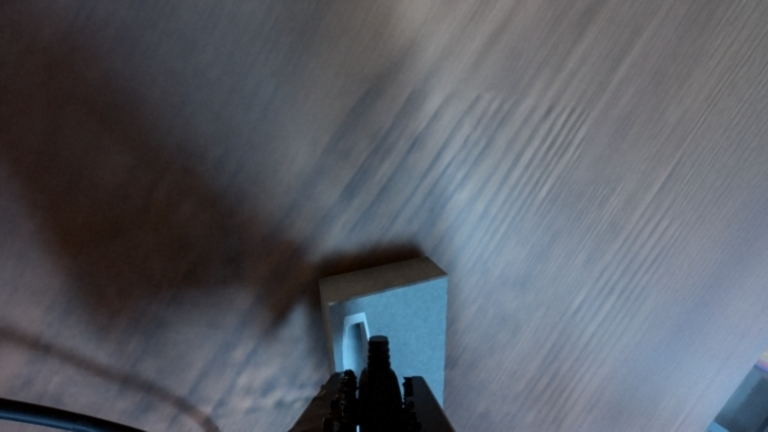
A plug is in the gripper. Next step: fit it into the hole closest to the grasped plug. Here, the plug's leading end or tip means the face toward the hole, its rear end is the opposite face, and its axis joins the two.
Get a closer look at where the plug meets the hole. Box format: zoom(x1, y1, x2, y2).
zoom(250, 152, 530, 432)
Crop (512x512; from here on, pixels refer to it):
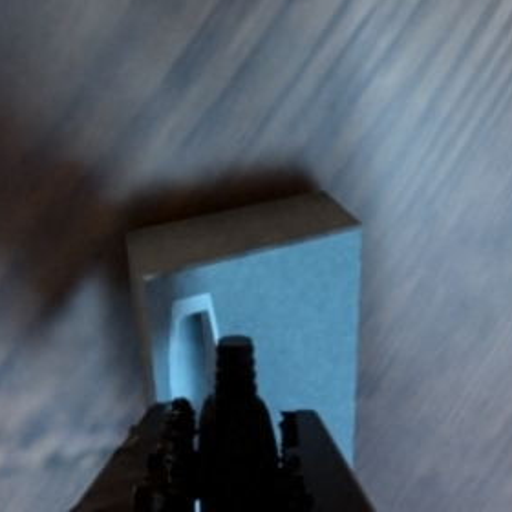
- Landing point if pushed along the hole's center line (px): (186, 384)
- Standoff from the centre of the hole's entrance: 19 mm
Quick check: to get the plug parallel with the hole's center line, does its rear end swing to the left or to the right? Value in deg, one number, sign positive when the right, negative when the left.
-6
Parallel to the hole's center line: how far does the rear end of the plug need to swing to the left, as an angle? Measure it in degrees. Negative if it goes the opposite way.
+6
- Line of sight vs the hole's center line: 47 degrees
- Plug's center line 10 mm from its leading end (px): (242, 503)
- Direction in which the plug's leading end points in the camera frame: [-0.34, 0.05, 0.94]
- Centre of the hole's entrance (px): (199, 411)
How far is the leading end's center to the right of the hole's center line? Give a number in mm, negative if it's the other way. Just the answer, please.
0
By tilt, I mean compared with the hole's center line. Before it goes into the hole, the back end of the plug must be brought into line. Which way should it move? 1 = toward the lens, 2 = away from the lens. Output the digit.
2
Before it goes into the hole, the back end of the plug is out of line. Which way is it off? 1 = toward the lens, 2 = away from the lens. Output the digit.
1
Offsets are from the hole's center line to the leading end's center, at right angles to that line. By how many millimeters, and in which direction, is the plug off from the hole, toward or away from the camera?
7 mm toward the camera
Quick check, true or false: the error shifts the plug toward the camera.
True
